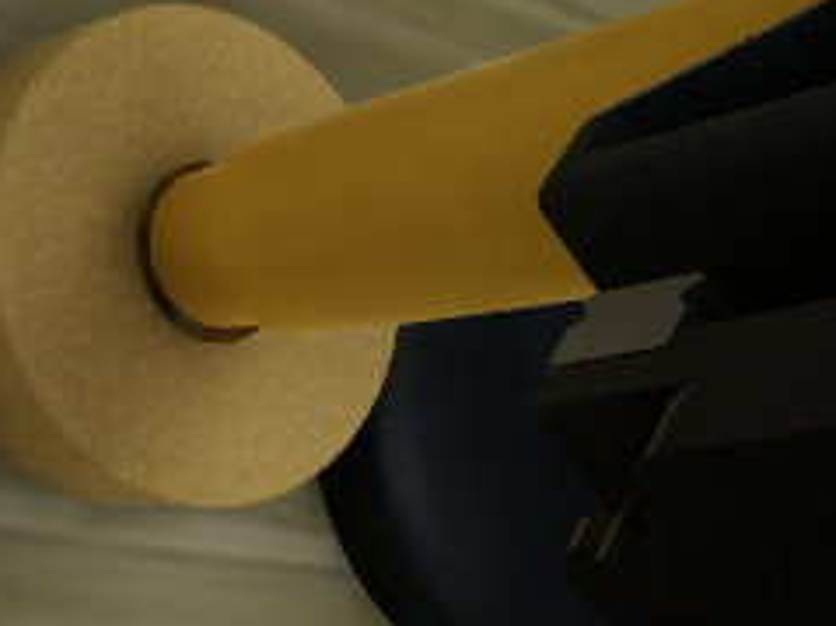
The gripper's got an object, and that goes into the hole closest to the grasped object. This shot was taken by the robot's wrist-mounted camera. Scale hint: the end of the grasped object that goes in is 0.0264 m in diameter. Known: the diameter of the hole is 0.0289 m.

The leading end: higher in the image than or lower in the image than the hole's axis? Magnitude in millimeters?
0 mm
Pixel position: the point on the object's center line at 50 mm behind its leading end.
[437, 201]
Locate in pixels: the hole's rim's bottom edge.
[232, 342]
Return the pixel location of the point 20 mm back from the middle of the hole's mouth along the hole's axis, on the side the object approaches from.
[295, 237]
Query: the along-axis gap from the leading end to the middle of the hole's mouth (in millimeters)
2 mm
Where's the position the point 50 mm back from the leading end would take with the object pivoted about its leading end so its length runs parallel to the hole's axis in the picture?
[436, 207]
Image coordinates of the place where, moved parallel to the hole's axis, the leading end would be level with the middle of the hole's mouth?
[204, 250]
